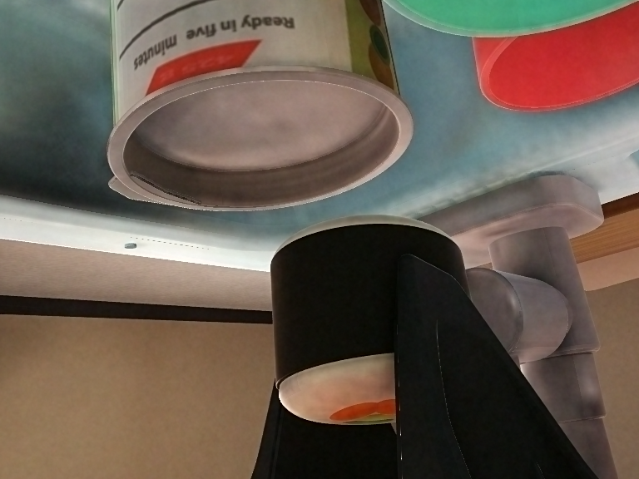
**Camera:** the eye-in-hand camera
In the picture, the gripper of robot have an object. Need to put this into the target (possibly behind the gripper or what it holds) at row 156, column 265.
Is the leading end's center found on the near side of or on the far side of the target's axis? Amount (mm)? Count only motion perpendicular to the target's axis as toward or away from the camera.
Near side, 7.9 mm
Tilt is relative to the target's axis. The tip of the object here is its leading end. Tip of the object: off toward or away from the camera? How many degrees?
Away, 10.7°
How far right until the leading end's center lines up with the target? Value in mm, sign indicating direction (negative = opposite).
-18.2
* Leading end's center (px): (365, 244)
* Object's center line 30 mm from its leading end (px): (386, 397)
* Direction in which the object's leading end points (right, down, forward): [-0.09, -0.88, 0.46]
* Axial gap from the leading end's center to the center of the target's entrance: 25.7 mm
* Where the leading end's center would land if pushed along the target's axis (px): (346, 128)
